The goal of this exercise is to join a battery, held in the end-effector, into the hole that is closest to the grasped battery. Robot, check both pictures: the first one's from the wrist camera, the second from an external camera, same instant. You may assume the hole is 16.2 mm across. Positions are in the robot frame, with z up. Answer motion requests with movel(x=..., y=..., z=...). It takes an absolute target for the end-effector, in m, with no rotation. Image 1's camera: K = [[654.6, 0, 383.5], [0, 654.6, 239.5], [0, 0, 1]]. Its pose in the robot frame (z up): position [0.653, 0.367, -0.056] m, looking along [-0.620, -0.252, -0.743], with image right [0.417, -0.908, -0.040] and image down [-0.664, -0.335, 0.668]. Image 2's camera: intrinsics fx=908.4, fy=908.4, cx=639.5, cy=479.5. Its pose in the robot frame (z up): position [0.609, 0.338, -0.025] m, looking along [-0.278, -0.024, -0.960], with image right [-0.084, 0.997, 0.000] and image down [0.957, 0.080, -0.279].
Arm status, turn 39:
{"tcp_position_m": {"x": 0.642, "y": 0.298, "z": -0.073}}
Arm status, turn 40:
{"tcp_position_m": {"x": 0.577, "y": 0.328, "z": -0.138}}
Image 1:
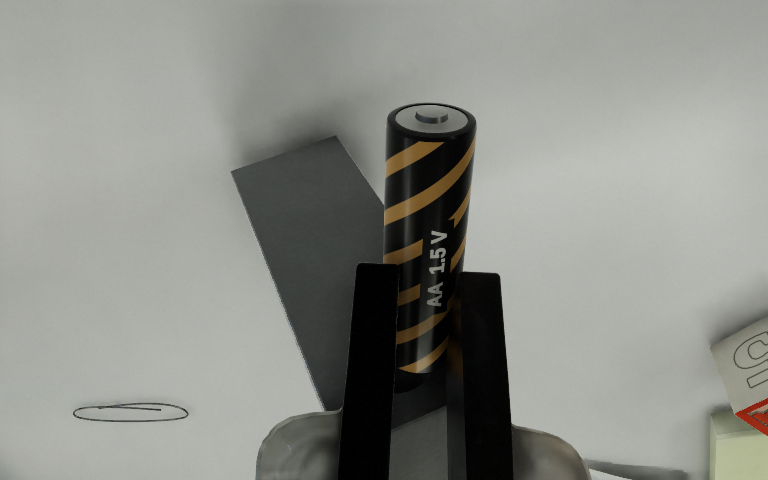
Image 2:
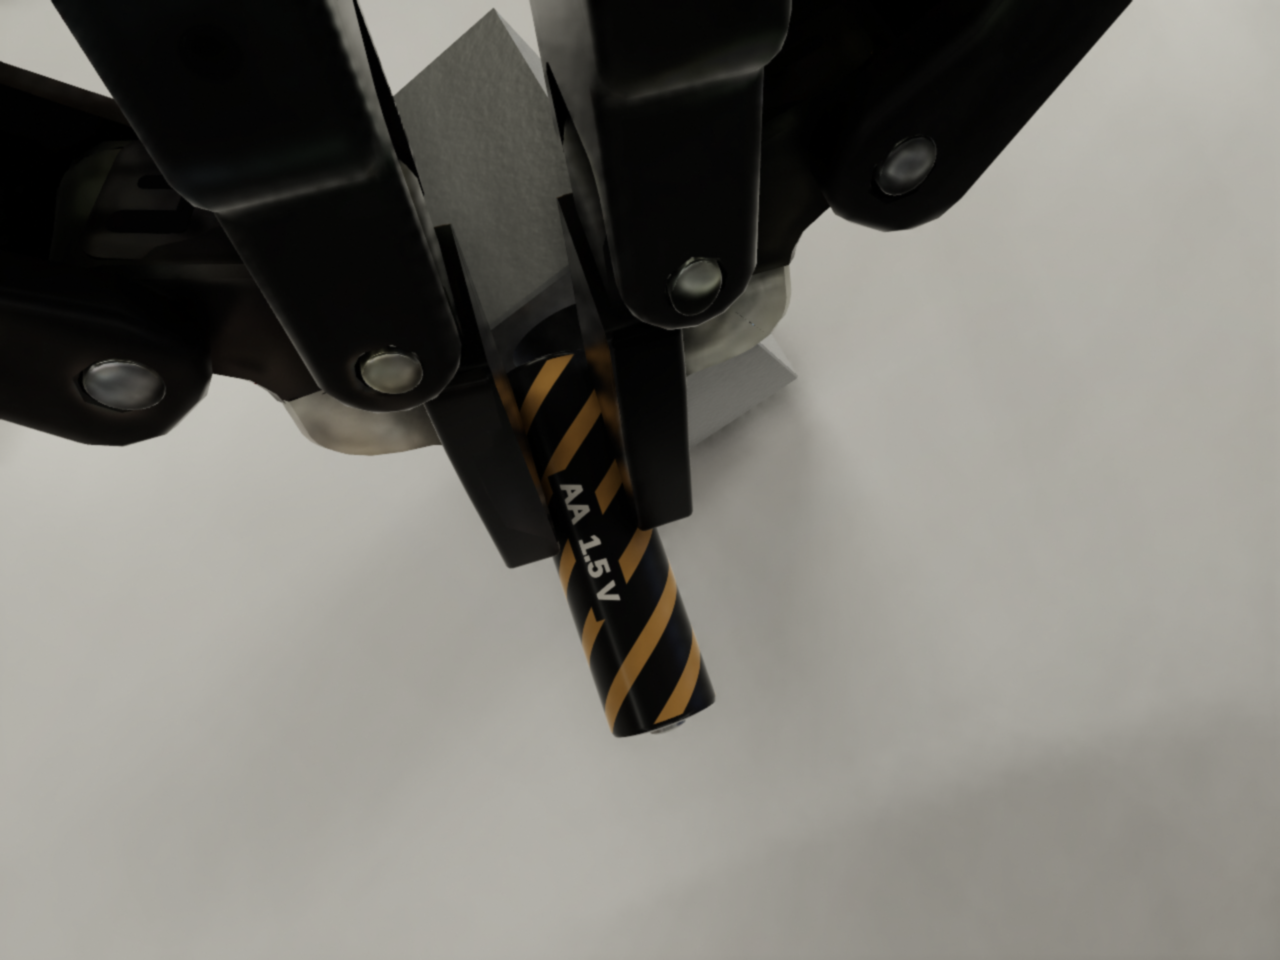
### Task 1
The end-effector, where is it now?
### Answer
{"x": 0.577, "y": 0.328, "z": -0.138}
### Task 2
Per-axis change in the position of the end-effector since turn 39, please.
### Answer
{"x": -0.065, "y": 0.030, "z": -0.065}
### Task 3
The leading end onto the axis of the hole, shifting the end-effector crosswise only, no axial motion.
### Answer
movel(x=0.574, y=0.332, z=-0.138)
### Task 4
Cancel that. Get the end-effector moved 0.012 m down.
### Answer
movel(x=0.577, y=0.328, z=-0.150)
